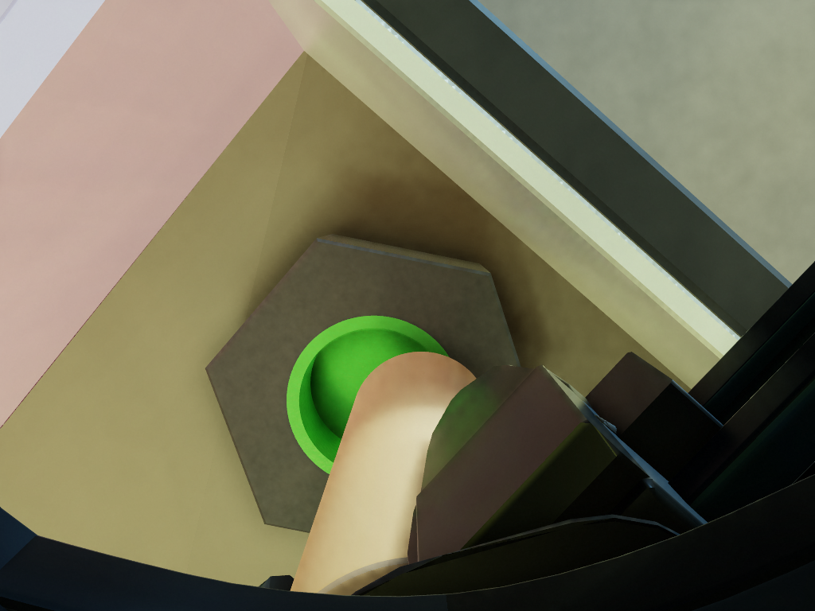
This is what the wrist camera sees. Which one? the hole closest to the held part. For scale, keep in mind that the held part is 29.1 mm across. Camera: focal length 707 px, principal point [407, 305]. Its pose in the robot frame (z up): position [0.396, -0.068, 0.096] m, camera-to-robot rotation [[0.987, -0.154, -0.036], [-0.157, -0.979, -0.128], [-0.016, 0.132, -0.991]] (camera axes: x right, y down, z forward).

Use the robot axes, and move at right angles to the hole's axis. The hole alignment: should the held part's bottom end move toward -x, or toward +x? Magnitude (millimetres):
10.6 mm -x
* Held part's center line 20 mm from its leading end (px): [421, 450]
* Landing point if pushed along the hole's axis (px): [420, 402]
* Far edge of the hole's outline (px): [366, 474]
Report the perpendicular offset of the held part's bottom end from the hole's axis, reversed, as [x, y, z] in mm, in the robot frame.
[-10.6, 1.5, 0.0]
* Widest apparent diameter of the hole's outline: 151 px
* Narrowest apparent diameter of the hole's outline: 146 px
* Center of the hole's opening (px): [374, 402]
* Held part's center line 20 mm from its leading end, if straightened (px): [421, 450]
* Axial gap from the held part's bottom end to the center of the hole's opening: 13.5 mm
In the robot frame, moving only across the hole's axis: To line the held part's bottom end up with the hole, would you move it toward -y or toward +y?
+y
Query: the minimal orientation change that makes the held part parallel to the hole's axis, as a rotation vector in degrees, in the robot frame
[0, 0, 0]
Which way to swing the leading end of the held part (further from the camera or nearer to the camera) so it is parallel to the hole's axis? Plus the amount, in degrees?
0°
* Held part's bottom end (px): [421, 419]
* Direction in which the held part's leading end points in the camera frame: [0.01, -0.13, 0.99]
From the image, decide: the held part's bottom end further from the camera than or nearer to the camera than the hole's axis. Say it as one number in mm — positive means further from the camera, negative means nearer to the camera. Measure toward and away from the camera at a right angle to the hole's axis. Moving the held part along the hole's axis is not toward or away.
-1.3
